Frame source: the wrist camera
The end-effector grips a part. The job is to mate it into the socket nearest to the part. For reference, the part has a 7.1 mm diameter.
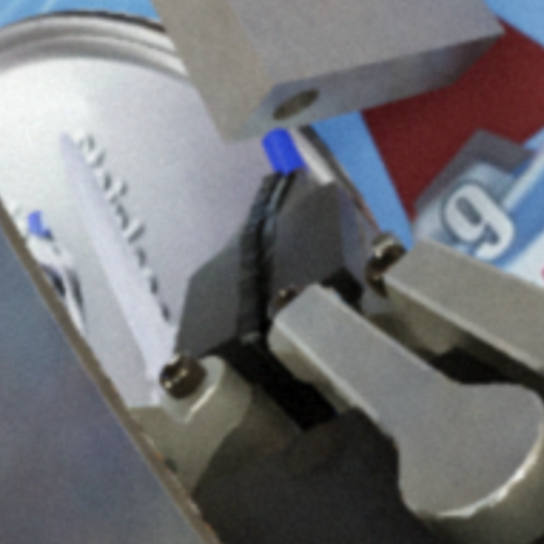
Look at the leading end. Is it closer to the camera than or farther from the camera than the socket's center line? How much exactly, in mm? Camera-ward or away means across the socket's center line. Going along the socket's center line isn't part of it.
2 mm closer
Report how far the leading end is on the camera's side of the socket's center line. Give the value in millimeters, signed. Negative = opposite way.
2
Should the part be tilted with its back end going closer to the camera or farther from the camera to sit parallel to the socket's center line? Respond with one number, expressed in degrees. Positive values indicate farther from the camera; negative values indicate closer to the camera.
6
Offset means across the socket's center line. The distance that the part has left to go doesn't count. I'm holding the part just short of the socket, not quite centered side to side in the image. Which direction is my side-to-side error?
Leftward.
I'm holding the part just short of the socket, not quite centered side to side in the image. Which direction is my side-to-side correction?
Rightward.
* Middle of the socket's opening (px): (296, 104)
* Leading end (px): (272, 133)
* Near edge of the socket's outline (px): (292, 96)
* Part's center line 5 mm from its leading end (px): (283, 154)
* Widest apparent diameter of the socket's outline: 54 px
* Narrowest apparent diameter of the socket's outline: 17 px
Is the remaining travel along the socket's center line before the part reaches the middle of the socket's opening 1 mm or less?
No
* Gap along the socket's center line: 4 mm
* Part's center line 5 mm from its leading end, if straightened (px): (284, 155)
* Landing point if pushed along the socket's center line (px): (264, 118)
